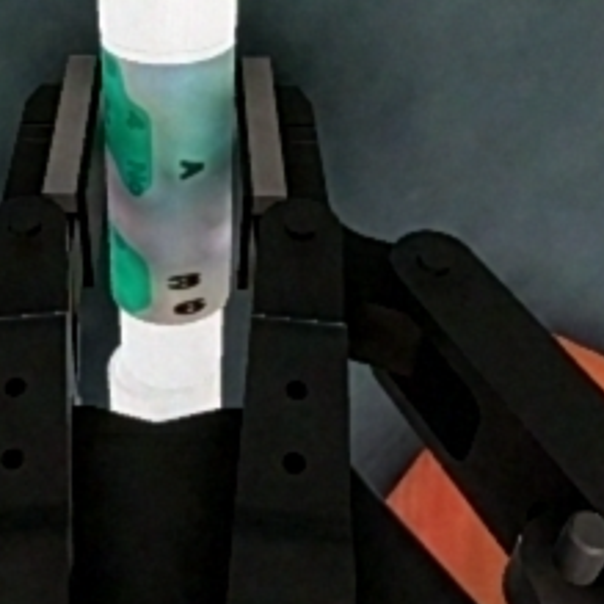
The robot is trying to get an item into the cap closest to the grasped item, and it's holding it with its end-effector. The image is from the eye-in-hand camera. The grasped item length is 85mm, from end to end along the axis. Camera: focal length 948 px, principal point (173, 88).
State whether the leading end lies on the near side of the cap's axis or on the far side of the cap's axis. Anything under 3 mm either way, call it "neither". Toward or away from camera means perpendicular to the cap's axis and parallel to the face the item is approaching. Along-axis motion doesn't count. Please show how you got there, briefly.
Leading end at (171, 353), cap at (164, 364)
Gap along the axis ≈ 6.5 mm
Pushed straight in, it lands at (172, 379)
Its miss has a component of 15.0 px to the near side
Scale that way ≈ 3.11 px/mm
Offset = 15.0 / 3.11 = 4.8 mm
Answer: Near side

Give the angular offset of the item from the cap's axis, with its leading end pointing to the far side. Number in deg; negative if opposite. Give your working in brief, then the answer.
Leading end at (171, 353)
50 mm back along its center line: (169, 138)
If it were straight, that would be at (162, 131)
The difference has a component of 7.1 px to the near side
At about 2.3 px/mm, that's 7.1 / 2.3 = 3.1 mm
Its back end leans asin(3.1 / 50) = 4° that way, so its leading end points to the far side
Answer: 4

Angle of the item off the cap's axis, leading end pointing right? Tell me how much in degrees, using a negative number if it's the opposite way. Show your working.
Leading end at (171, 353)
50 mm back along its center line: (169, 138)
If it were straight, that would be at (162, 131)
The difference has a component of 5.7 px right
At about 5.46 px/mm, that's 5.7 / 5.46 = 1.0 mm
Its back end leans asin(1.0 / 50) = 1° that way, so its leading end points left
Answer: -1
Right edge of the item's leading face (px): (221, 351)
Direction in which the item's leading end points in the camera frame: [0.01, 0.90, 0.43]
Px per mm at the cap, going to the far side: 3.0
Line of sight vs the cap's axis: 52°
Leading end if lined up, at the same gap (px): (163, 339)
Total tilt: 4°
